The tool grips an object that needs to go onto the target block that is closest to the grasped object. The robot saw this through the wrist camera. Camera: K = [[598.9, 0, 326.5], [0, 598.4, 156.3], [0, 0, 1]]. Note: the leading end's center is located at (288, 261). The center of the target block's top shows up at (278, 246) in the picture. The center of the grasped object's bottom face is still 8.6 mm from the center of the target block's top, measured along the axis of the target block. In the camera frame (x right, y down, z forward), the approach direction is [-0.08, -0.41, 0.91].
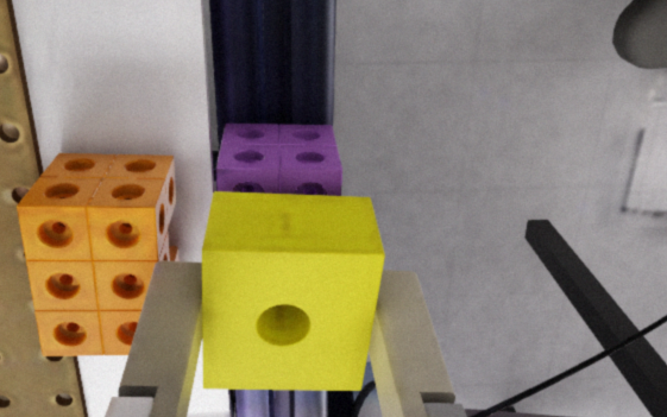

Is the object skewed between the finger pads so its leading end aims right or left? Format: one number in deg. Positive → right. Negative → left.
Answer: 0
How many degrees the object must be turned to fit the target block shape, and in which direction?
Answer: 2° counterclockwise
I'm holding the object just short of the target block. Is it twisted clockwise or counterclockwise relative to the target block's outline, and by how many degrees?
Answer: Clockwise, 2 degrees.
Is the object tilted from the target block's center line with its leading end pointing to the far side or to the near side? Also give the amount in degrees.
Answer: near side, 3°
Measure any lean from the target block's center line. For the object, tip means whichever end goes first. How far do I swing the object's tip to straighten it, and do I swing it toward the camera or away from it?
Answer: 3°, away from the camera
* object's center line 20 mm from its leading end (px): (288, 302)
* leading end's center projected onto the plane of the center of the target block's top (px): (287, 246)
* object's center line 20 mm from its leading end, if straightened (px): (289, 299)
